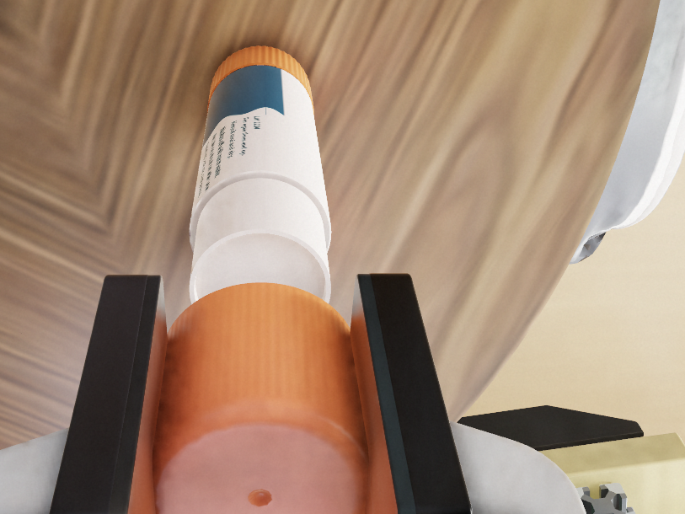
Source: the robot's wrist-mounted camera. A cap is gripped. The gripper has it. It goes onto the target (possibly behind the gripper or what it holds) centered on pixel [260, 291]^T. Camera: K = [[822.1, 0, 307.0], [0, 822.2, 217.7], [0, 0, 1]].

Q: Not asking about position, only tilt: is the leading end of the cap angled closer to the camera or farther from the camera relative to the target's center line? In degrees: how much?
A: closer, 1°
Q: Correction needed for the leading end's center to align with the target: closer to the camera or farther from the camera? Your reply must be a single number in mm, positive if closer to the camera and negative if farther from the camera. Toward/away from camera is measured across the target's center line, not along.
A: -3.8
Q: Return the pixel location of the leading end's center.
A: [260, 363]
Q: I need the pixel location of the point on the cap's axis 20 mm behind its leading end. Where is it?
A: [260, 470]
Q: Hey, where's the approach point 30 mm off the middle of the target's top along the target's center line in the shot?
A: [260, 413]
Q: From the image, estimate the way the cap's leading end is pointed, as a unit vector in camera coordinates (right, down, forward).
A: [-0.05, -0.49, 0.87]
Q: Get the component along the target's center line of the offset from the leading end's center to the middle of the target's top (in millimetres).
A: 24.0 mm
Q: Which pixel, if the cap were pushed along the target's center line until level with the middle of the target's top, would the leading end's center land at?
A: [260, 272]
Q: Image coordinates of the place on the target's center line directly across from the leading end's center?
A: [260, 384]
